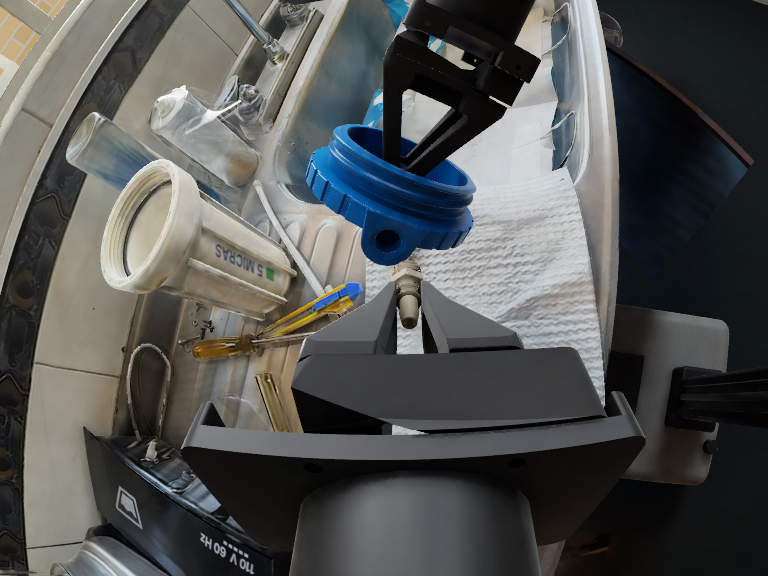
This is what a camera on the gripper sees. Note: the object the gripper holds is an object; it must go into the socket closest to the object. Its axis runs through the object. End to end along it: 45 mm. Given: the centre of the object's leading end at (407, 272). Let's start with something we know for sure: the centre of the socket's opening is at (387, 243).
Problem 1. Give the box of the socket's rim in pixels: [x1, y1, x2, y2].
[371, 228, 404, 257]
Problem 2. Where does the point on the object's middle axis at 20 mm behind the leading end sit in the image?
(408, 292)
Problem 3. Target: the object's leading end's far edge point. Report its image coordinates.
(407, 284)
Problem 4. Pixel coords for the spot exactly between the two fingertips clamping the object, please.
(408, 293)
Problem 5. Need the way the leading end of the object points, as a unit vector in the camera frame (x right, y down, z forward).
[0.03, -0.47, 0.88]
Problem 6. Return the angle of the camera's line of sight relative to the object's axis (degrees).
26
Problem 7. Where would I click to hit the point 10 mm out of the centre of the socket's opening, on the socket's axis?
(388, 253)
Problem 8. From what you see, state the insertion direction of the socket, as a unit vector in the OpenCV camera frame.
[0.00, -0.58, 0.81]
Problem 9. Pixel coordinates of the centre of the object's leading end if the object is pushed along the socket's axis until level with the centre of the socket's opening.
(405, 253)
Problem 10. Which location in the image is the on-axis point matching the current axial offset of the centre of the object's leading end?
(388, 261)
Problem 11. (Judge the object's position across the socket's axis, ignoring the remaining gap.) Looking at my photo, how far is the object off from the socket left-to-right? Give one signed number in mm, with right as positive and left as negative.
+8.9 mm
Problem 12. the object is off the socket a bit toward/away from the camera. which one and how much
away, 6.6 mm
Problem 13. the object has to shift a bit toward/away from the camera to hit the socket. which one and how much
toward, 6.6 mm
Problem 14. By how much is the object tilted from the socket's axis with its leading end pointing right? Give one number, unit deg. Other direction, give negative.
1
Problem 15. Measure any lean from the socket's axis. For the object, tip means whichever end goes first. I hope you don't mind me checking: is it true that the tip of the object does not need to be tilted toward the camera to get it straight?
No
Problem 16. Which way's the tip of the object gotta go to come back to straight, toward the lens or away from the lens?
Toward
